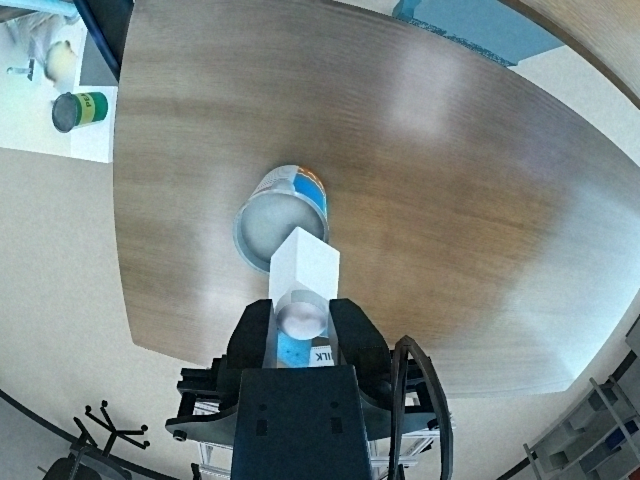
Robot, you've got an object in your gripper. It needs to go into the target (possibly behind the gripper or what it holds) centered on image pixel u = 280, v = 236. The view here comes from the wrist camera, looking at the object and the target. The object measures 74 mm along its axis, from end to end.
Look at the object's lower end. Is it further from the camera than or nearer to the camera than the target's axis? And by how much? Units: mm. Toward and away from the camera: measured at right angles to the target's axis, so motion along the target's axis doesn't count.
10.4 mm further

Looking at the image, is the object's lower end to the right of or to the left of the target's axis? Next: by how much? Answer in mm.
19.7 mm right

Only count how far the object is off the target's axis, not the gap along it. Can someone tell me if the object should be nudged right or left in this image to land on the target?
It should be nudged left.

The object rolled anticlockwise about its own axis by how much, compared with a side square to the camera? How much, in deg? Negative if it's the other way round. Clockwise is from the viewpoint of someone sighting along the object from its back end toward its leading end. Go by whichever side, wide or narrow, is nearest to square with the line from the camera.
-30

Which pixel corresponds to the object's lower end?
(305, 255)

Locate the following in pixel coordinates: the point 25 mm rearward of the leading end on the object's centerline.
(303, 274)

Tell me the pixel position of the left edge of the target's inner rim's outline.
(236, 228)

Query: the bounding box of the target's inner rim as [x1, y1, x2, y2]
[236, 193, 324, 274]

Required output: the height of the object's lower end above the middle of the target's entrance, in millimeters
1.5

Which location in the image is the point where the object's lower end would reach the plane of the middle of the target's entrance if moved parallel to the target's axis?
(305, 254)

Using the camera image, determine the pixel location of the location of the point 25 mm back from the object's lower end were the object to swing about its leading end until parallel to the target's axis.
(303, 275)

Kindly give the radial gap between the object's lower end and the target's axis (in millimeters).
22.3
